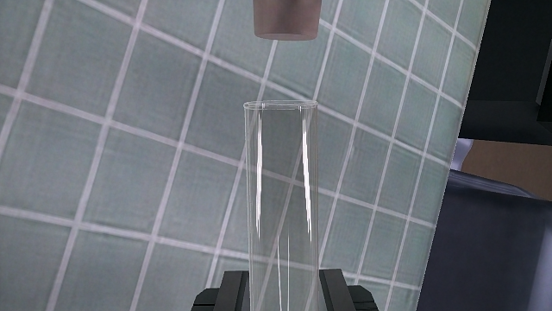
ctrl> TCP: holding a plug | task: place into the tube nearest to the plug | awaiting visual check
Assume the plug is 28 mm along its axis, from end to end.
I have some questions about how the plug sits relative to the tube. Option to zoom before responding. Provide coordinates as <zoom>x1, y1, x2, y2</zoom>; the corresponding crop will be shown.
<zoom>220, 0, 390, 170</zoom>
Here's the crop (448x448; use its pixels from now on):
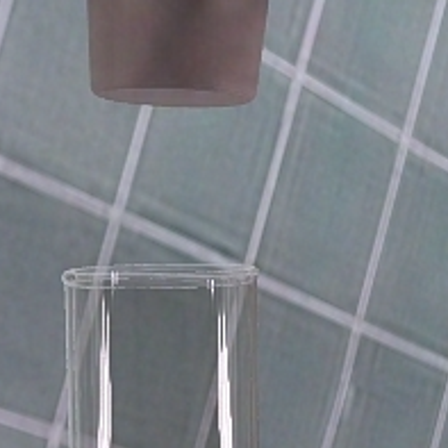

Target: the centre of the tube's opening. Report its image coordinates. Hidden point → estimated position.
[160, 269]

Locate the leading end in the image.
[173, 98]

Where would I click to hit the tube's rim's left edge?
[75, 271]

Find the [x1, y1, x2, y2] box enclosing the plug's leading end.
[89, 87, 257, 108]

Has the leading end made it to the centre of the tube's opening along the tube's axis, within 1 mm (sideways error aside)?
no

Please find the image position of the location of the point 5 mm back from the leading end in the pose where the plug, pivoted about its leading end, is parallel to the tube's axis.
[172, 43]

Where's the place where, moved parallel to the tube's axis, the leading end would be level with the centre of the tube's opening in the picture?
[176, 272]

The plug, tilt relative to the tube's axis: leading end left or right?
left

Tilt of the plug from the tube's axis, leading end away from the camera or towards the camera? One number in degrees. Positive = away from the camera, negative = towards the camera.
-3

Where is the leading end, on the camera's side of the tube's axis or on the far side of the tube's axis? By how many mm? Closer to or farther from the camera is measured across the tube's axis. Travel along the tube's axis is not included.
Can't tell exactly from this view: probably between 14.0 mm to the camera's side and 5.0 mm to the far side. I'd look again from closer, or from another side.
